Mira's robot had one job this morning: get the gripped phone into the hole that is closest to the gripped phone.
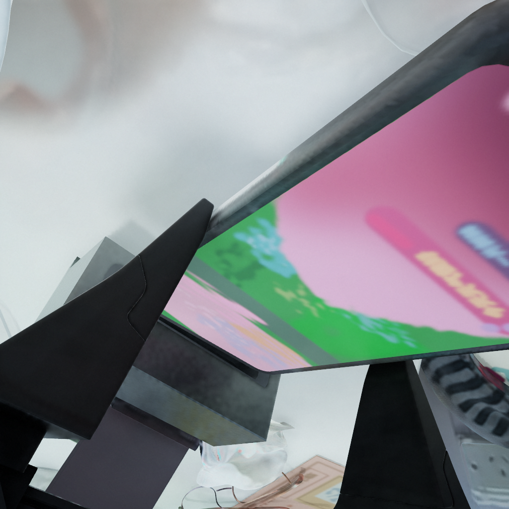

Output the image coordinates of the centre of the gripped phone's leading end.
(200, 328)

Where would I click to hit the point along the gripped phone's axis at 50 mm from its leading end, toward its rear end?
(262, 307)

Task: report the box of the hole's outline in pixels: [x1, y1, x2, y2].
[115, 271, 261, 380]

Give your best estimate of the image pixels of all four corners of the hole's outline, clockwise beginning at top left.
(126, 271), (261, 359), (256, 380), (115, 292)

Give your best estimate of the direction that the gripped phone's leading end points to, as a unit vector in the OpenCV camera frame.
[-0.54, 0.28, 0.79]

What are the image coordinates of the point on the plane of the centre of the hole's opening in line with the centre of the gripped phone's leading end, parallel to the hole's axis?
(195, 330)

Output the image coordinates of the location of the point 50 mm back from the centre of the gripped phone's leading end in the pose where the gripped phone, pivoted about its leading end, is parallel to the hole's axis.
(276, 296)

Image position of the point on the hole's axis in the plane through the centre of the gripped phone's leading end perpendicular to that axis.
(200, 327)

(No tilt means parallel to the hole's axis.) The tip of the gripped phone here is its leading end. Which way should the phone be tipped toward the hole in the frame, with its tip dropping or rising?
dropping

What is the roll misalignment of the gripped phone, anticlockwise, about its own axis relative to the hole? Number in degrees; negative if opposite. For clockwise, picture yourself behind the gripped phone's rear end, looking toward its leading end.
0

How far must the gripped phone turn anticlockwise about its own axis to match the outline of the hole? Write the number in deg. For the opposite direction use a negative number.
0

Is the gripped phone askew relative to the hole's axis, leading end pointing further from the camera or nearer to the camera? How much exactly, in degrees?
further, 10°

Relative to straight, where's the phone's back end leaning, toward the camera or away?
It's leaning toward the camera.
